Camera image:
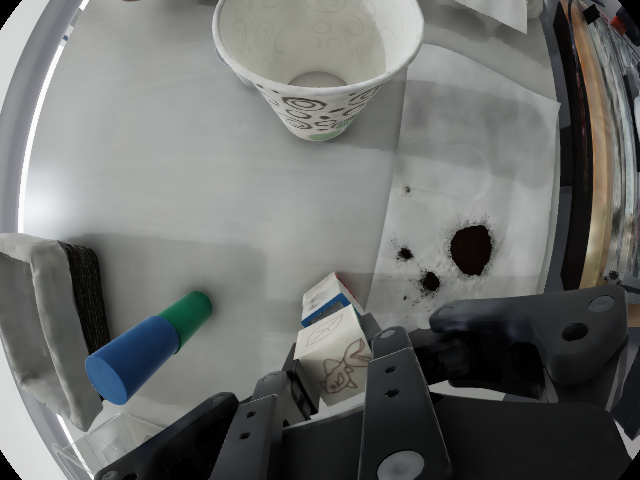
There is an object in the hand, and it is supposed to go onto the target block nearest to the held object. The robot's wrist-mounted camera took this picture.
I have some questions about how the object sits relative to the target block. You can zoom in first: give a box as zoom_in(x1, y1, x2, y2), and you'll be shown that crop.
zoom_in(270, 230, 430, 390)
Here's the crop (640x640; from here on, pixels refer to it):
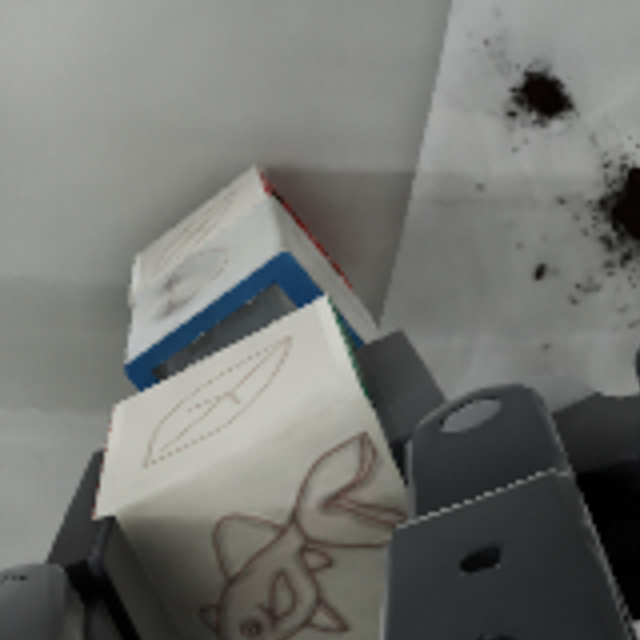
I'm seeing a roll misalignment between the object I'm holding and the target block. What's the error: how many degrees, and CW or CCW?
8° CW
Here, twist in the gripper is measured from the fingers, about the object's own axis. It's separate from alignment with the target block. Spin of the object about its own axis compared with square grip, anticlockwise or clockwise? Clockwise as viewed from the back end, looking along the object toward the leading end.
anticlockwise
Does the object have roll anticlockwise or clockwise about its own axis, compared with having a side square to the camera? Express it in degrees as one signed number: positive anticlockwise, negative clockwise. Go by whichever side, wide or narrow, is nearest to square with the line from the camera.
21
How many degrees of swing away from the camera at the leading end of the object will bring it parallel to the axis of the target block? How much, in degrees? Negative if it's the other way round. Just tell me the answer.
-1
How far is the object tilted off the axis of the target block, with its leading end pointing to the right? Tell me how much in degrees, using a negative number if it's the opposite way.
1
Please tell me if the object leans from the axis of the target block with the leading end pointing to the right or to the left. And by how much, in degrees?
right, 1°
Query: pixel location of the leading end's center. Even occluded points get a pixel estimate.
[275, 441]
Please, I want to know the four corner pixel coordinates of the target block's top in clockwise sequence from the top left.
[118, 369], [288, 246], [407, 394], [243, 507]
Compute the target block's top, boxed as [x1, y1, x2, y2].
[118, 246, 407, 507]
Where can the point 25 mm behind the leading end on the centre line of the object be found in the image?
[290, 543]
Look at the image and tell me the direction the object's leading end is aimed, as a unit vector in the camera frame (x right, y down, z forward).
[0.00, -0.08, 1.00]
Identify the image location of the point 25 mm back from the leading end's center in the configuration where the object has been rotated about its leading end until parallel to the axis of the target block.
[293, 546]
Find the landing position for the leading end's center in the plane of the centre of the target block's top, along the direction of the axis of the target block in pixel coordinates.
[266, 384]
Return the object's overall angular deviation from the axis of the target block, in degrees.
1°
